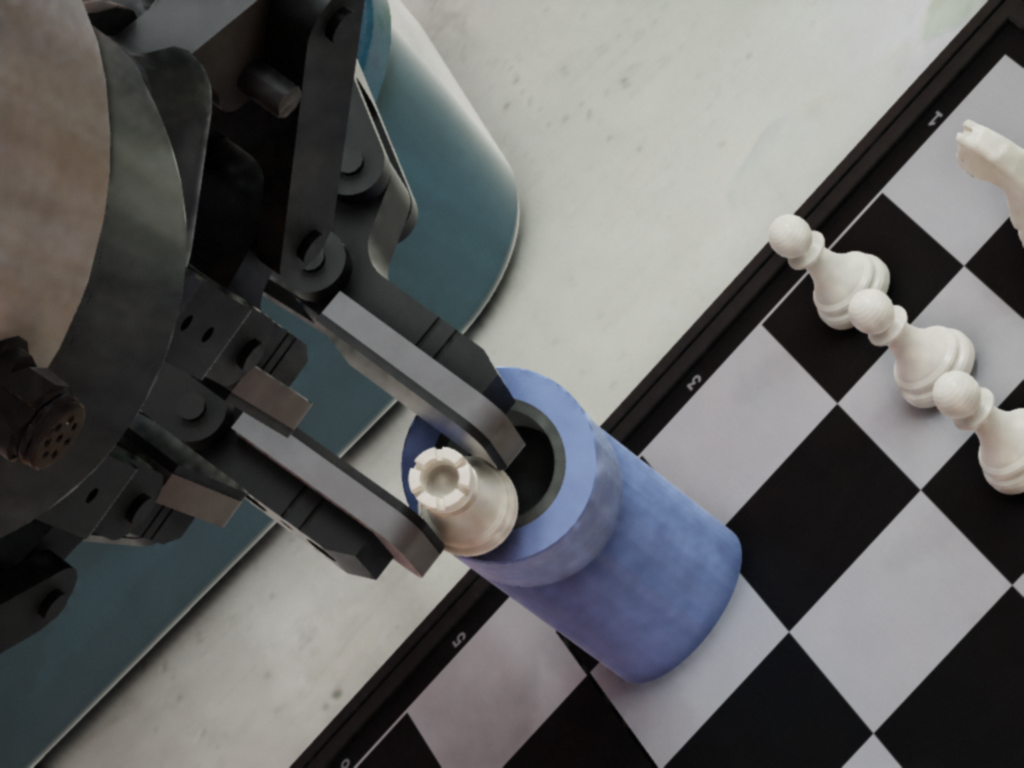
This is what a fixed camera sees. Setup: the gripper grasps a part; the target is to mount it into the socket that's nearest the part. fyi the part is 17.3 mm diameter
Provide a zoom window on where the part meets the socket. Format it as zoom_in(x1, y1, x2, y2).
zoom_in(260, 350, 640, 730)
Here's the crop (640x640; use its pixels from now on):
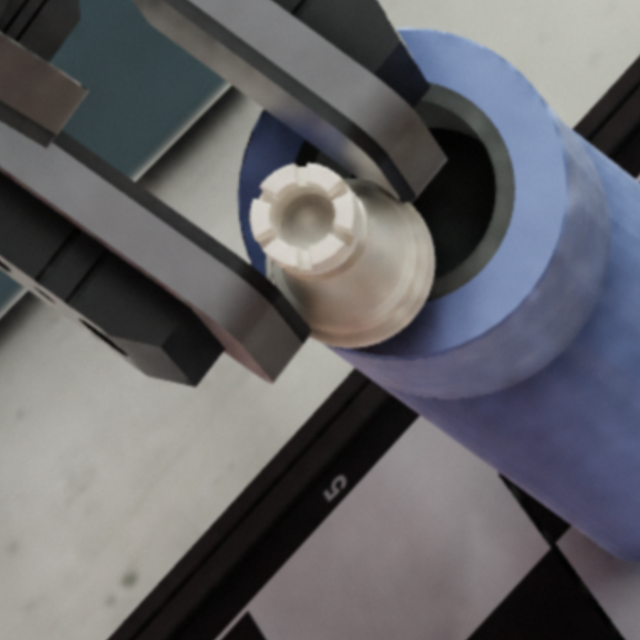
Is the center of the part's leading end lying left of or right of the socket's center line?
left
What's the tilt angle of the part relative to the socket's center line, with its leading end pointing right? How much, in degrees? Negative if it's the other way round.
-1
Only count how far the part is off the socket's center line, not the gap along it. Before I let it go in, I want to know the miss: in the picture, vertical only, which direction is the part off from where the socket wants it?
Down
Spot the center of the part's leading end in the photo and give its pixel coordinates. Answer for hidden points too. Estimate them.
[353, 265]
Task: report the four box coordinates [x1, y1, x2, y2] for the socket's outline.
[308, 98, 495, 286]
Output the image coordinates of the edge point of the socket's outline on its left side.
[308, 194]
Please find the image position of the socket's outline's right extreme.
[496, 189]
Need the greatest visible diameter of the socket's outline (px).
190 px
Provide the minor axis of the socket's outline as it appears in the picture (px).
183 px
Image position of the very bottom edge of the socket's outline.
[402, 286]
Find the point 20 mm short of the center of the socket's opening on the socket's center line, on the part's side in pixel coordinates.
[367, 159]
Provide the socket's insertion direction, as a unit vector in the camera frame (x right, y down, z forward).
[0.17, 0.19, 0.97]
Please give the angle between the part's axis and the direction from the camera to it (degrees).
14°
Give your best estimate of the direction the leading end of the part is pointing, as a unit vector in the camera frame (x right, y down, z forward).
[0.16, 0.21, 0.96]
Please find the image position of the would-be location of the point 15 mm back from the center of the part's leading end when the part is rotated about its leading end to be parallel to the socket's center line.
[325, 243]
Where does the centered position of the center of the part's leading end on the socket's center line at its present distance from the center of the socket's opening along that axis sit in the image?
[392, 182]
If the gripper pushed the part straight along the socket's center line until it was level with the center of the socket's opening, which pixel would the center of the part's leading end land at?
[363, 274]
